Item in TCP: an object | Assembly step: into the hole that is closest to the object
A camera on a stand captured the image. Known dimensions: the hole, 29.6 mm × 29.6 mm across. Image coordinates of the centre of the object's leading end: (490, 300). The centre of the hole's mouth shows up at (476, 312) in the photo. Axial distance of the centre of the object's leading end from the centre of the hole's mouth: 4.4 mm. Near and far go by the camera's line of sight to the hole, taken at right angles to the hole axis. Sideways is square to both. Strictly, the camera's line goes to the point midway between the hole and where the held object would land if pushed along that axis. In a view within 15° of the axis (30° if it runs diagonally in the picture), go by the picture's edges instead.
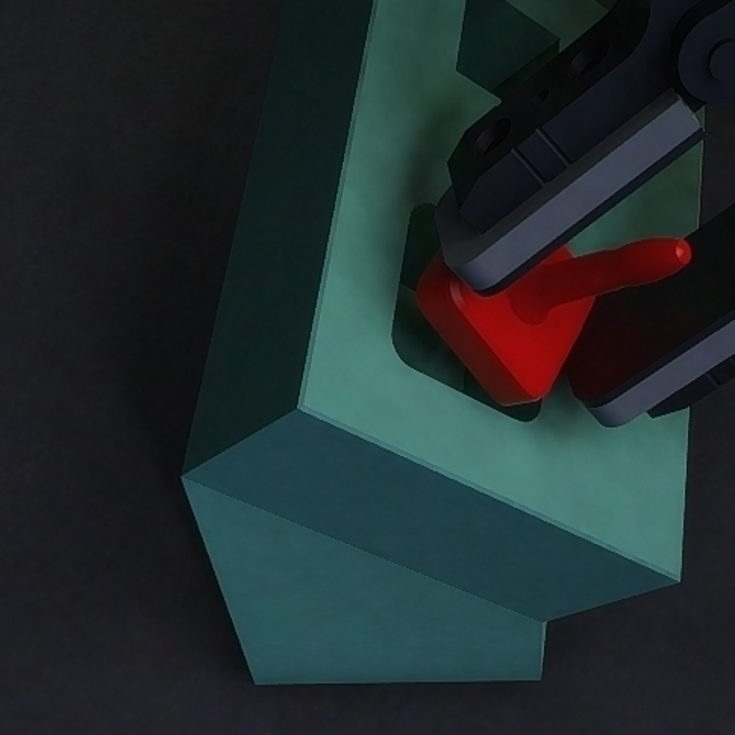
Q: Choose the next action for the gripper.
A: Tilt the object's rear end 12 degrees toward the top of the picture, pivoting on its leading end. Turn it 19 degrees anticlockwise, as seen from its rear end. Then slide it straight in.
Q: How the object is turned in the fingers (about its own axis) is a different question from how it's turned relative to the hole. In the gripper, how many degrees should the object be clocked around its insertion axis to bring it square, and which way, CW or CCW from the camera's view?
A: 7° CCW
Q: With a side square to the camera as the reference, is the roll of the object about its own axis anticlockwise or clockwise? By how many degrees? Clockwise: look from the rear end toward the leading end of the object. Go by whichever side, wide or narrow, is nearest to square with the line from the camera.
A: anticlockwise, 35 degrees
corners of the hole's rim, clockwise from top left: (413, 192), (555, 273), (538, 431), (387, 356)
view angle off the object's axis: 48 degrees
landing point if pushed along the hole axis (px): (472, 310)
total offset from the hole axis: 1 mm
